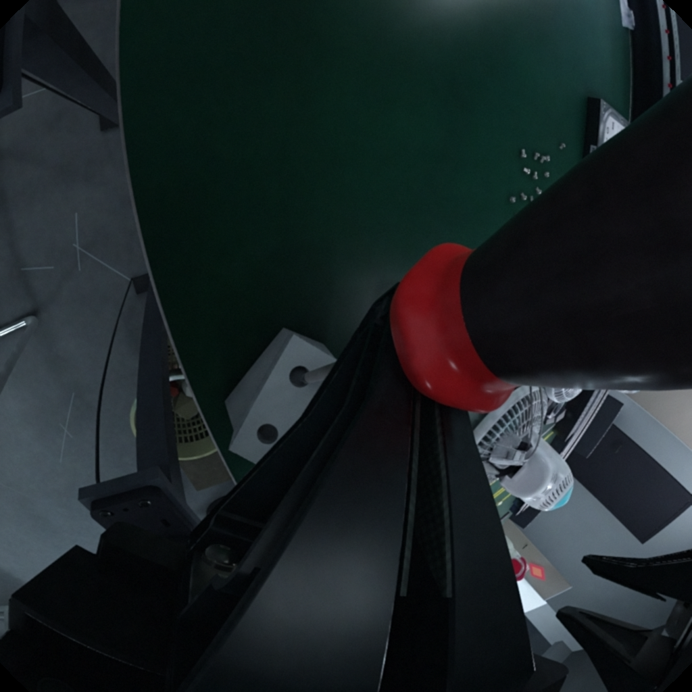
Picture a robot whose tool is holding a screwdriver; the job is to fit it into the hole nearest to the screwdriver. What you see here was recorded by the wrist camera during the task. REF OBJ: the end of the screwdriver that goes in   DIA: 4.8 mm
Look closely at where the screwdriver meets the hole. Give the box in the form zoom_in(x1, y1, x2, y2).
zoom_in(240, 320, 340, 420)
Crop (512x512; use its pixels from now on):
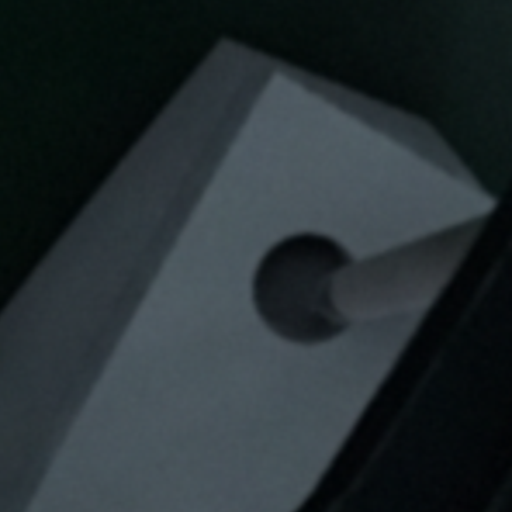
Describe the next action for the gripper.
Tilt the screwdriver's back end 7° to the left and 11° toward the bottom of the picture, pivoting on its leading end. Then guide it straight in.
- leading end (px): [319, 303]
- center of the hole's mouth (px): [308, 288]
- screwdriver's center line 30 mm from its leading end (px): [415, 271]
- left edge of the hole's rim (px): [251, 290]
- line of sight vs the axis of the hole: 9°
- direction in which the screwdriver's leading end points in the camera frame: [-0.37, 0.18, 0.91]
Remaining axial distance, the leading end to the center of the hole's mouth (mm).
Can't tell exactly when looking along the axis: about 0 to 17 mm. A look from the side would help.
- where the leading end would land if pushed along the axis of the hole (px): [310, 294]
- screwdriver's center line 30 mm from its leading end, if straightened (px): [368, 353]
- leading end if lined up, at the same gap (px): [316, 297]
